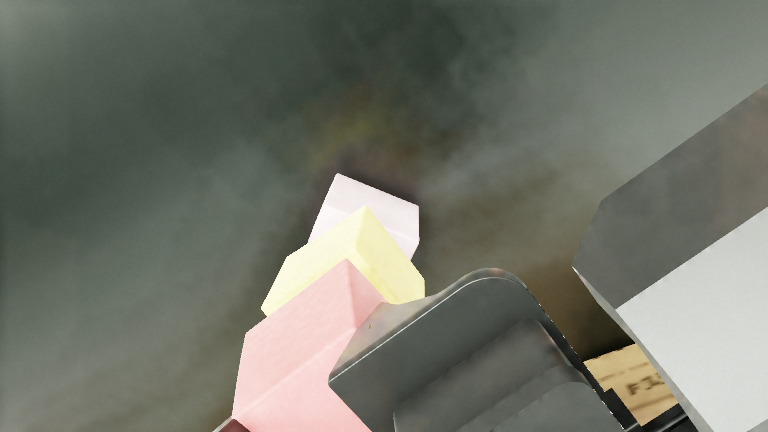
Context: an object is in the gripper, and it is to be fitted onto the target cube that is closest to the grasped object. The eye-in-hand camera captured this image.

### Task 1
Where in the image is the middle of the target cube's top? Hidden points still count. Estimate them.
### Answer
(342, 323)
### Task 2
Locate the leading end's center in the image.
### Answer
(337, 337)
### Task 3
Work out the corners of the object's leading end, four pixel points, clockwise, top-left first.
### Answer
(244, 331), (346, 254), (426, 342), (329, 411)
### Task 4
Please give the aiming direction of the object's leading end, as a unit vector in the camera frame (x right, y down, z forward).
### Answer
[-0.12, -0.36, 0.92]
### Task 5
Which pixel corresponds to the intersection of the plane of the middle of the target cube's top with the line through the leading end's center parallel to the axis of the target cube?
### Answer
(341, 322)
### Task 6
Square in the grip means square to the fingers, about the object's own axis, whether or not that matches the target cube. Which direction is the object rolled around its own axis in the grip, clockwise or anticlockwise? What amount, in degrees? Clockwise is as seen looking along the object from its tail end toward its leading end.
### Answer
anticlockwise, 0.5°
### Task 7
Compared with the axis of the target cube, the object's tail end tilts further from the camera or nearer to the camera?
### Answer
nearer
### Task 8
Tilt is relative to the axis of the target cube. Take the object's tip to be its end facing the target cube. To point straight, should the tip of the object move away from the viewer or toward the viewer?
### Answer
toward
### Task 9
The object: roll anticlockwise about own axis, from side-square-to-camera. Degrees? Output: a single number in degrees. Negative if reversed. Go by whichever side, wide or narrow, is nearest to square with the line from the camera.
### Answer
34.6
